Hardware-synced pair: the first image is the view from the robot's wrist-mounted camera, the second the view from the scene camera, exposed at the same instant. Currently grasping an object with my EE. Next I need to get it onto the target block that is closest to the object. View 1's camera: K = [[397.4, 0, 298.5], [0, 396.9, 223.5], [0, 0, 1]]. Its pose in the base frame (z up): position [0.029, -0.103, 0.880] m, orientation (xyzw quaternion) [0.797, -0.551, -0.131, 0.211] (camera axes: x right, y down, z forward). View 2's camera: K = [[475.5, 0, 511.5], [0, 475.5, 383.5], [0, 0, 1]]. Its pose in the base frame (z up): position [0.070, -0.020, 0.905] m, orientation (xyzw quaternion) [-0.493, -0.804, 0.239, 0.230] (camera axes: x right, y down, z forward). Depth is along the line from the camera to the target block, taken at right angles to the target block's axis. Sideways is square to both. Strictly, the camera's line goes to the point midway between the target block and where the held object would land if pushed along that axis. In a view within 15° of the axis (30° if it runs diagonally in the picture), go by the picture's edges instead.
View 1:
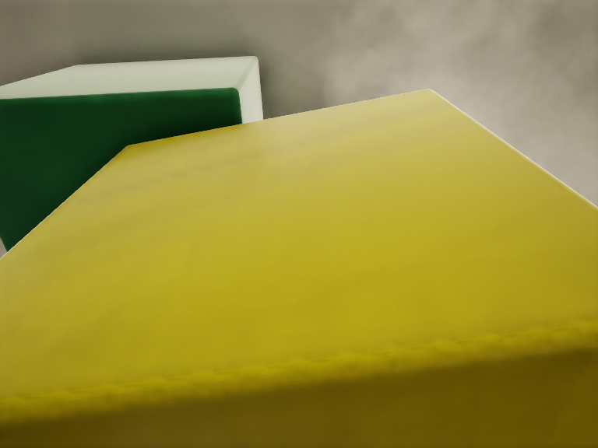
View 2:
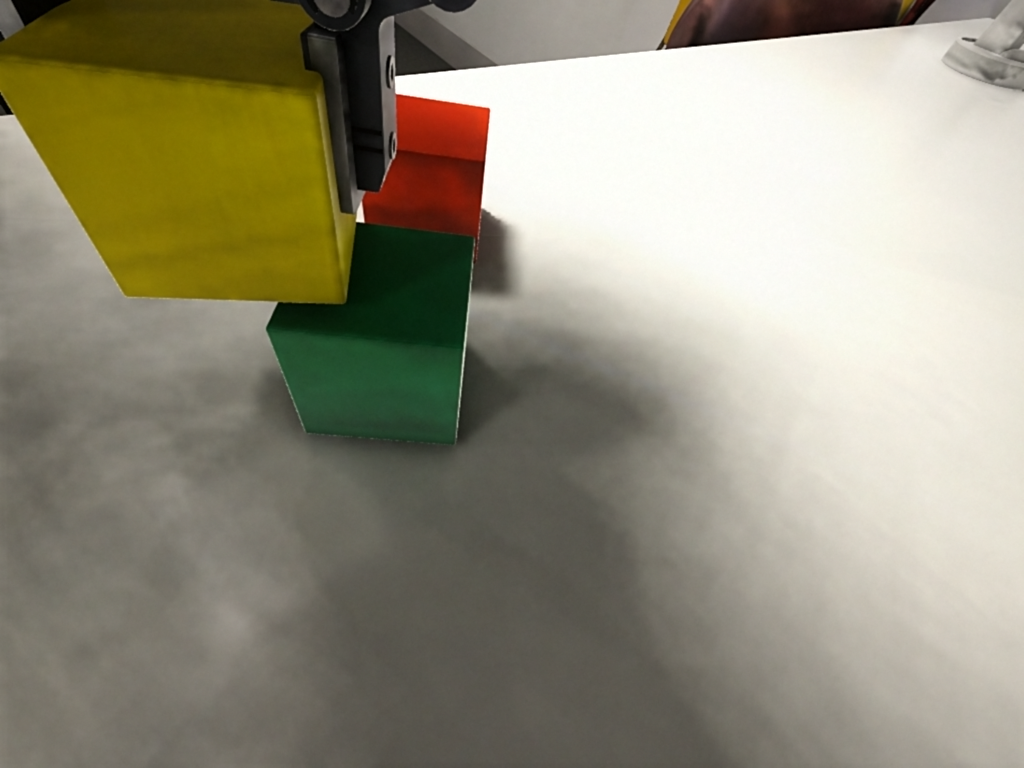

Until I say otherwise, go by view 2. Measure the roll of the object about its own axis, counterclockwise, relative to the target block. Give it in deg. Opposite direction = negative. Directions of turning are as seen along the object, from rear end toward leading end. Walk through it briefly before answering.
Across its leading end, its midline runs from (158, 236) to (353, 247)
Matched to the target block, that would run from (163, 229) to (351, 254)
So it's rolled about 8° counterclockwise
Final answer: +8
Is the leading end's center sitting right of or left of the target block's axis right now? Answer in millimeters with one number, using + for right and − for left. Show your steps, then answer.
Leading end at (259, 242), target block at (383, 275)
Gap along the axis ≈ 3.8 mm
Pushed straight on, it lands at (263, 253)
Its miss has a component of 113.2 px left
Scale that way ≈ 3.76 px/mm
Offset = 113.2 / 3.76 = 30.1 mm
Final answer: -30.1
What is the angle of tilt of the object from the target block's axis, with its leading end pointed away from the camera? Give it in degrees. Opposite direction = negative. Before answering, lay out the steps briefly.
Leading end at (259, 242)
30 mm back along its center line: (226, 129)
If it were straight, that would be at (222, 129)
The difference has a component of 0.9 px farther from the camera
At about 2.11 px/mm, that's 0.9 / 2.11 = 0.4 mm
Its rear end leans asin(0.4 / 30) = 1° that way, so its leading end points closer to the camera
Final answer: -1
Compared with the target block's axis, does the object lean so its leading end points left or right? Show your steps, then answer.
Leading end at (259, 242)
30 mm back along its center line: (226, 129)
If it were straight, that would be at (222, 129)
The difference has a component of 4.1 px right
At about 4.95 px/mm, that's 4.1 / 4.95 = 0.8 mm
Its rear end leans asin(0.8 / 30) = 2° that way, so its leading end points left
Final answer: left
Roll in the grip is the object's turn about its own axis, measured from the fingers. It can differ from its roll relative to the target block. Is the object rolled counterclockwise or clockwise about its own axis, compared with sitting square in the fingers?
counterclockwise
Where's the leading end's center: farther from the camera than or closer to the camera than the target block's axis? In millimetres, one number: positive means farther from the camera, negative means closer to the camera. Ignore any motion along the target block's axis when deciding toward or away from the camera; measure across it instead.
+15.6
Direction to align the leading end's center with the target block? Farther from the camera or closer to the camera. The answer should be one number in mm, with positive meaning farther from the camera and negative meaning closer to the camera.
-15.6
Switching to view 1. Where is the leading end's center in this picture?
(301, 245)
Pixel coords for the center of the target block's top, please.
(124, 228)
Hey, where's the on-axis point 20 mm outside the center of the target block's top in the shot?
(74, 295)
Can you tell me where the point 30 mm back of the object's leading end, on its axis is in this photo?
(304, 380)
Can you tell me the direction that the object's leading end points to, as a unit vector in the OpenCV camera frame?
[0.00, -0.50, 0.87]
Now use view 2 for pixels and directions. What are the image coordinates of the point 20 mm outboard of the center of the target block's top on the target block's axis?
(377, 212)
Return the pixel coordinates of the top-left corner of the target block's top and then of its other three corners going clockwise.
(316, 214), (476, 234), (464, 349), (262, 329)
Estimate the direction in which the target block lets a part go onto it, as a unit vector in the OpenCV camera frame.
[-0.14, 0.61, 0.78]
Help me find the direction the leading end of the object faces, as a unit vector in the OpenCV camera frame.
[-0.16, 0.63, 0.76]
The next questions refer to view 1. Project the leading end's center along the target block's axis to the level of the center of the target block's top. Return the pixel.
(301, 235)
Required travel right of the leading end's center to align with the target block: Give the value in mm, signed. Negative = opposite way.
-32.3
